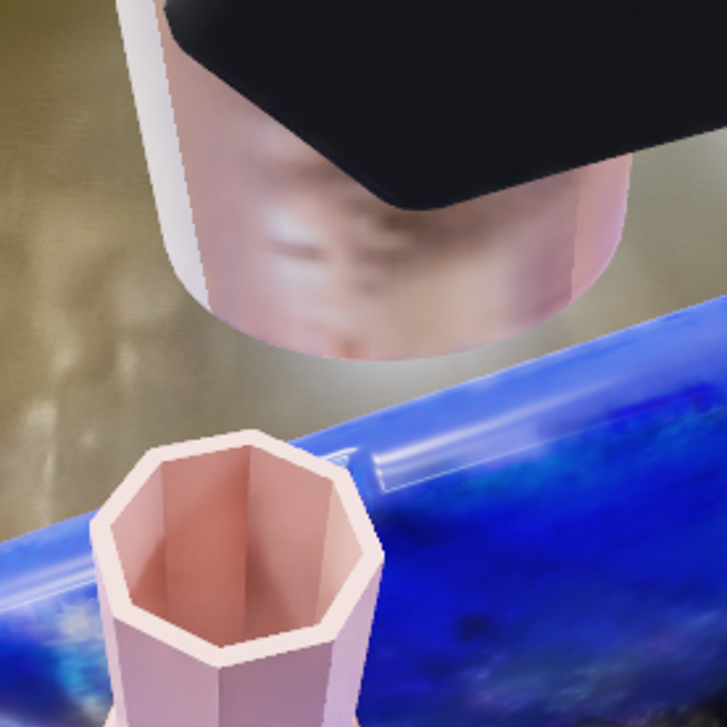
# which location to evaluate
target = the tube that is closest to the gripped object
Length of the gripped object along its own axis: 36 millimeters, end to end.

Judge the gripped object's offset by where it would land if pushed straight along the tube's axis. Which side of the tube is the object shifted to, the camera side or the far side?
The far side, 4.6 mm.
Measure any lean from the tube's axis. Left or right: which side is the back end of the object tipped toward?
Left
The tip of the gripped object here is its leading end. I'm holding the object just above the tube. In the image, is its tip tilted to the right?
Yes
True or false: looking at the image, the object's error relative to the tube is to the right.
True
